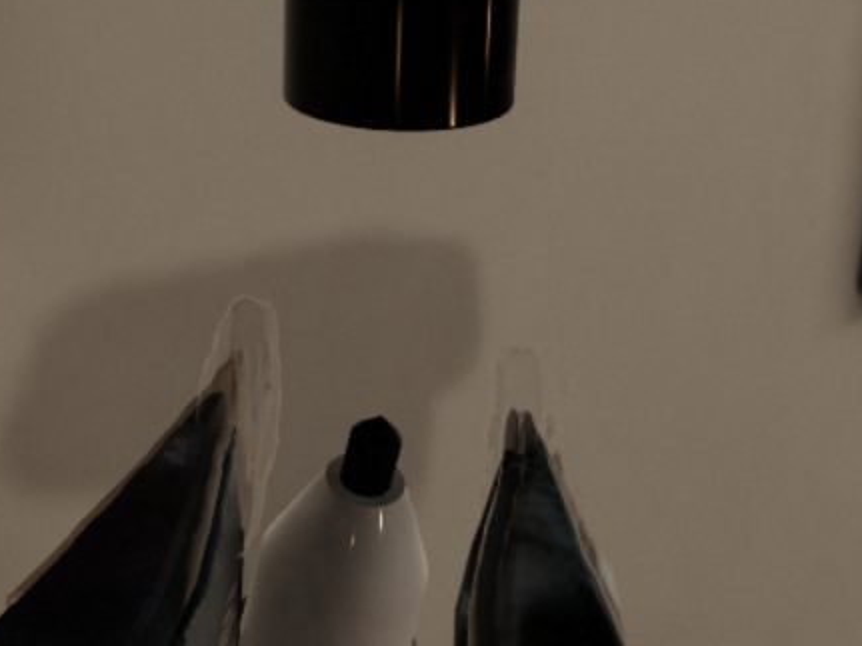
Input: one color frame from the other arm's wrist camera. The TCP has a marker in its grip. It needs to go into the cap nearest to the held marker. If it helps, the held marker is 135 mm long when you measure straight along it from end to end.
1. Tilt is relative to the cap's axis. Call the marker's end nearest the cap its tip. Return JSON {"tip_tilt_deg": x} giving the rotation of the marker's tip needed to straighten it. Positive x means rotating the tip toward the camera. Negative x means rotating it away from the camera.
{"tip_tilt_deg": -11}
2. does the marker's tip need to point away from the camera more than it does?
yes
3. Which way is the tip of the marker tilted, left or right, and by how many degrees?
Right, 10 degrees
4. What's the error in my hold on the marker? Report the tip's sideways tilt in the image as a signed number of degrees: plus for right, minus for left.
10°
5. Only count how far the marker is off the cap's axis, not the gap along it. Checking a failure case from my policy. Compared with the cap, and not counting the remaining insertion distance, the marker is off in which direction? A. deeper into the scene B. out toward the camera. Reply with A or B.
A
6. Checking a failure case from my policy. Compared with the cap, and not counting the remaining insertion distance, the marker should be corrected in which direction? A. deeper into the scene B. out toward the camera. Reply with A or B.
B
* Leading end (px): (381, 415)
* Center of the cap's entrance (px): (398, 98)
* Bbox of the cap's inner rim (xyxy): [294, 71, 501, 128]
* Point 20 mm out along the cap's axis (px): (388, 379)
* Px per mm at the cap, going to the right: 15.4
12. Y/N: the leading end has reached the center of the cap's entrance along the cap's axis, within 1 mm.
No
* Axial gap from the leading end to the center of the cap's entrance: 25.8 mm
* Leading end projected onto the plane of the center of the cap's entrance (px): (394, 74)
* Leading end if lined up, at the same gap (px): (385, 455)
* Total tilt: 15 degrees
